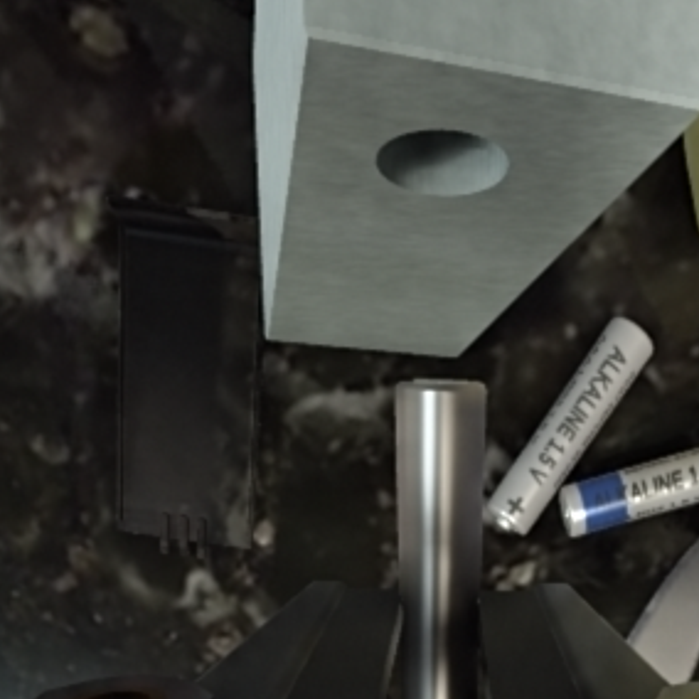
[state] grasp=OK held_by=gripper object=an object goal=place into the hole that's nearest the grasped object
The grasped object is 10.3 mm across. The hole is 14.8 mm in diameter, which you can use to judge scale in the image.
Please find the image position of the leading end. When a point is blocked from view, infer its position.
[440, 380]

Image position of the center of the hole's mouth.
[442, 165]

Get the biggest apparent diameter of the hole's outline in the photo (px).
132

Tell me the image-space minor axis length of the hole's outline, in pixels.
66

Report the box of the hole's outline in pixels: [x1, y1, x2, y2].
[375, 129, 507, 195]

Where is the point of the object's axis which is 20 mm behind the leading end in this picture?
[440, 564]

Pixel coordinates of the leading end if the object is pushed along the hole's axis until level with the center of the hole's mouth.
[444, 133]

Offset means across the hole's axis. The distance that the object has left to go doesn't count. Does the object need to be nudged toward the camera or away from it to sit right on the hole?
Away from it

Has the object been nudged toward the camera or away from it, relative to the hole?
Toward it

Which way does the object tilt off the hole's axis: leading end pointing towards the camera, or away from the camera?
Towards

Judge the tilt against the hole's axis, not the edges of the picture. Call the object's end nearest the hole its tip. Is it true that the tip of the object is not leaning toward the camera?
No

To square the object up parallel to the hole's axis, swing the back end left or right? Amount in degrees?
1 deg left

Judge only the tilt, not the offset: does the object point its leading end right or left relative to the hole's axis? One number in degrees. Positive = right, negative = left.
-1
